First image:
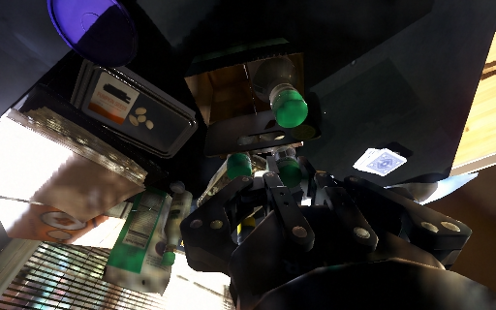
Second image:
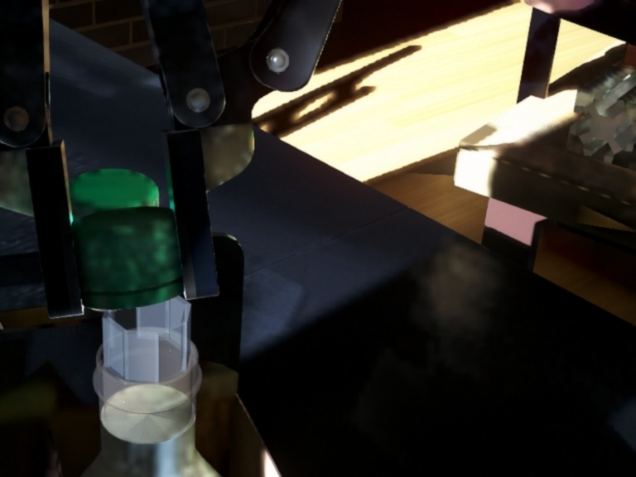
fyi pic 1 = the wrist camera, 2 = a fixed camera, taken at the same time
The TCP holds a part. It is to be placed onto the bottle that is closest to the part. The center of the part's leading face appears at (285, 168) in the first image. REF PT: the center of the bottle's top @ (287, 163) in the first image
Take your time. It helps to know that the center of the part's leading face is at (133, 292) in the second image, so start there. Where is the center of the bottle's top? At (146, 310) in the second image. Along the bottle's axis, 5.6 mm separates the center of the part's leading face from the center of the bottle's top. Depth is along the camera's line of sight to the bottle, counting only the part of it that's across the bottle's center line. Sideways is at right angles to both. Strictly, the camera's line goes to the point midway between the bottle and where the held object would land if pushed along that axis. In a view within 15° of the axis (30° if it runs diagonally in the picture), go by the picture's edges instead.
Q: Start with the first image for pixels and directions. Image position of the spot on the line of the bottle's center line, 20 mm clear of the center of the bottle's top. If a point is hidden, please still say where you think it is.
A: (292, 178)

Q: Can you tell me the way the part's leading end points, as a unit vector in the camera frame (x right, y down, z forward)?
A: [0.02, -0.43, 0.90]

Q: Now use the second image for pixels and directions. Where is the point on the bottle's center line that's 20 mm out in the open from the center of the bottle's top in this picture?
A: (145, 235)

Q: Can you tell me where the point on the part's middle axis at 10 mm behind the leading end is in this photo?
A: (127, 250)

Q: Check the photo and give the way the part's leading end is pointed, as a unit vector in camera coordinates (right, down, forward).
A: [0.08, 0.97, 0.24]

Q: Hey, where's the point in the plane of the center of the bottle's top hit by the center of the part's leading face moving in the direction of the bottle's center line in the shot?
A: (133, 313)

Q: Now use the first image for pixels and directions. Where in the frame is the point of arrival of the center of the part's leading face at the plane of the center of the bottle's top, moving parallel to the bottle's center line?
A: (284, 164)

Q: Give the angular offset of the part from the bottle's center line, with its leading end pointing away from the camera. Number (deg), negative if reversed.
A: +18

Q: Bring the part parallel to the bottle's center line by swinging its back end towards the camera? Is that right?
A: No

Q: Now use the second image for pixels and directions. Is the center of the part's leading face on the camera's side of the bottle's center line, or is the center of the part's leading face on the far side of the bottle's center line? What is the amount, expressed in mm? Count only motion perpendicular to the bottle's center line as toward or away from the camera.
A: 0.9 mm to the camera's side
